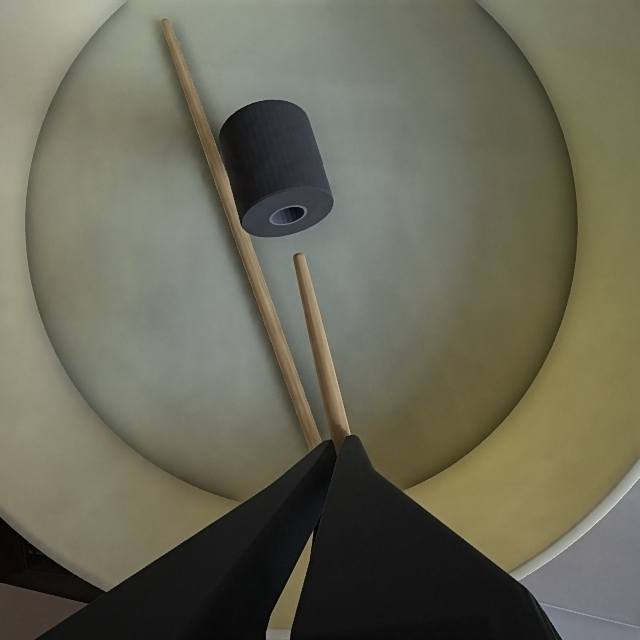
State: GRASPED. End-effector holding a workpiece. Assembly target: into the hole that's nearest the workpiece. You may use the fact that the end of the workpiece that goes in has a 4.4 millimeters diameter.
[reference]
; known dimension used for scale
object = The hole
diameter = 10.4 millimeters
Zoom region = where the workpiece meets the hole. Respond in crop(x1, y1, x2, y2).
crop(200, 160, 380, 340)
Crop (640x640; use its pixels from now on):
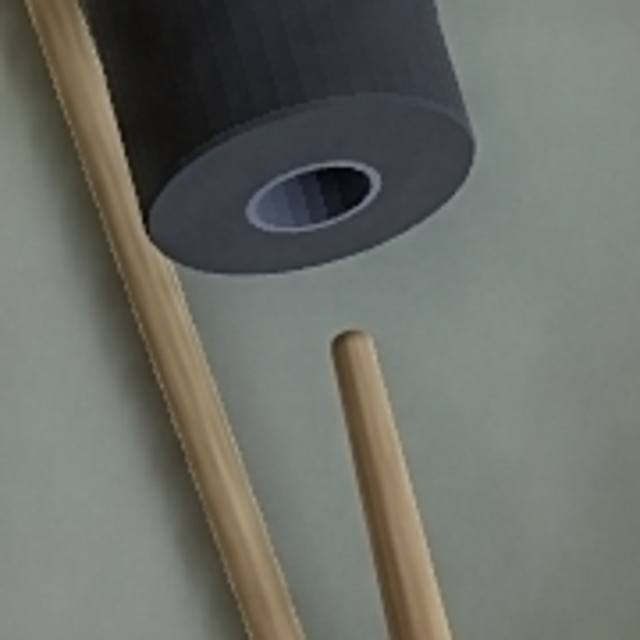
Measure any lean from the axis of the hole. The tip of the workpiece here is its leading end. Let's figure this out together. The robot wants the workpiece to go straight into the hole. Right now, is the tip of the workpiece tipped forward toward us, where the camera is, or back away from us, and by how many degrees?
Forward toward us, 3 degrees.
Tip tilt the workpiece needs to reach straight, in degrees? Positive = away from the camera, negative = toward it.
+3°
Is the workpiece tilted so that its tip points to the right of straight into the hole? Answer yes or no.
yes
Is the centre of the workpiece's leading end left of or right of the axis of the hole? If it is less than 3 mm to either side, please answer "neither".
neither
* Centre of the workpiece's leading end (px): (348, 331)
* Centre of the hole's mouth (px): (314, 198)
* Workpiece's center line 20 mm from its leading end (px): (400, 557)
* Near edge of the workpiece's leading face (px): (346, 325)
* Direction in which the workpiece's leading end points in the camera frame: [-0.23, -0.97, 0.09]
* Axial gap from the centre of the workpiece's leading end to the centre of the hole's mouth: 1.25 cm
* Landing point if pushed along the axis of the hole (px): (310, 199)
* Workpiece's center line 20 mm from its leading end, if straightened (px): (411, 552)
